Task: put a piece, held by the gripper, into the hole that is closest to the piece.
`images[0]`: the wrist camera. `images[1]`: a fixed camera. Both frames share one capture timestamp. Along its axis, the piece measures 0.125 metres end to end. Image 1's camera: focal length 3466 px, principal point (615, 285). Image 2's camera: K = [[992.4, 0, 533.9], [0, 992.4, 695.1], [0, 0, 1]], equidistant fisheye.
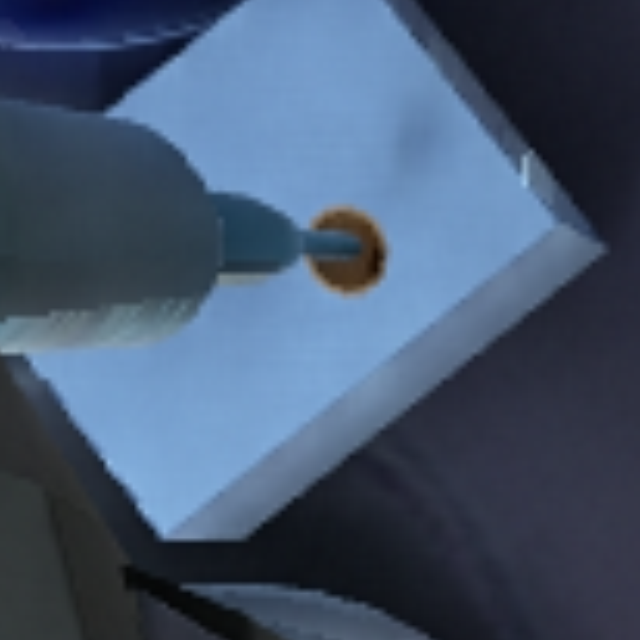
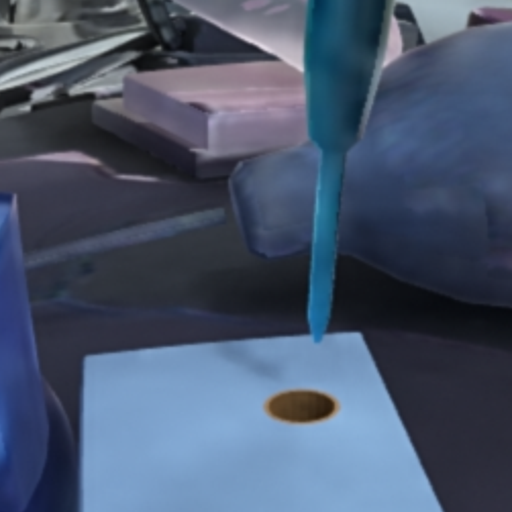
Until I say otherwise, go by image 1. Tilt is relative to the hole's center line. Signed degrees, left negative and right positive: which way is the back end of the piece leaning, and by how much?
-5°
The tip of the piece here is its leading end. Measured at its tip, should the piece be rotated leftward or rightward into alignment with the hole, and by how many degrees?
Leftward, 5°
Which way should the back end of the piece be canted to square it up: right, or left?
It should be canted right.
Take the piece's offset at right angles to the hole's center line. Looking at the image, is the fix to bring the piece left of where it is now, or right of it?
The fix is to bring it left.
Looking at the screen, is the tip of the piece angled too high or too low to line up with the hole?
Too high
